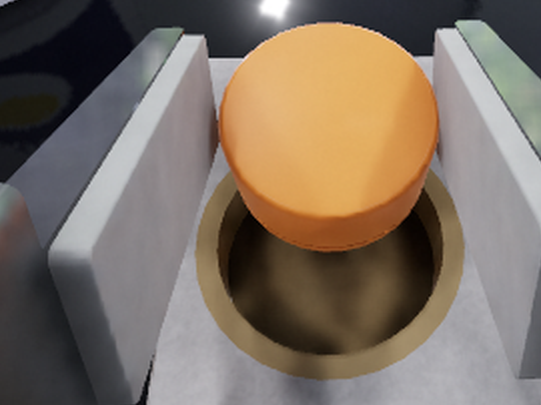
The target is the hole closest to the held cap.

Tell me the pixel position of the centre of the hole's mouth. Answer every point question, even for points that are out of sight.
[331, 238]

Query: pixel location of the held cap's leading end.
[331, 158]

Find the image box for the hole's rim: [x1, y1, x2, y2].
[217, 143, 443, 354]

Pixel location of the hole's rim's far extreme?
[330, 142]

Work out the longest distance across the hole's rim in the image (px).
226

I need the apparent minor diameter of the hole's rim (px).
211

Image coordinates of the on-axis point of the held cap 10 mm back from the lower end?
[330, 134]

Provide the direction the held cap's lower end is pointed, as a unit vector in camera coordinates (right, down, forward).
[-0.05, 0.40, 0.92]

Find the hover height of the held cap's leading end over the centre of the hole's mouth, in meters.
0.005

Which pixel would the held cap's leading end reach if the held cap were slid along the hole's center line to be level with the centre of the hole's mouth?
[331, 171]

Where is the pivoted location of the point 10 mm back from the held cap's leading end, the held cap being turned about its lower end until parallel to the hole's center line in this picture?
[331, 125]

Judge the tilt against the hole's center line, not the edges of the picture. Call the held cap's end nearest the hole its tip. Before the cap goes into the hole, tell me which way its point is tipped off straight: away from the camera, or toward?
Away

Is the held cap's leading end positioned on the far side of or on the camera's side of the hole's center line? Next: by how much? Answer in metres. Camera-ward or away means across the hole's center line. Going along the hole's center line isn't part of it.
0.013 m to the far side

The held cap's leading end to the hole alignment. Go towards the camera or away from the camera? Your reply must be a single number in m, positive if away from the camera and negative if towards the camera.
-0.013

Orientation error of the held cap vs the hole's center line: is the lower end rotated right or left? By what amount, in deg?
0°

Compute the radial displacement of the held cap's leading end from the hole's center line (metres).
0.013
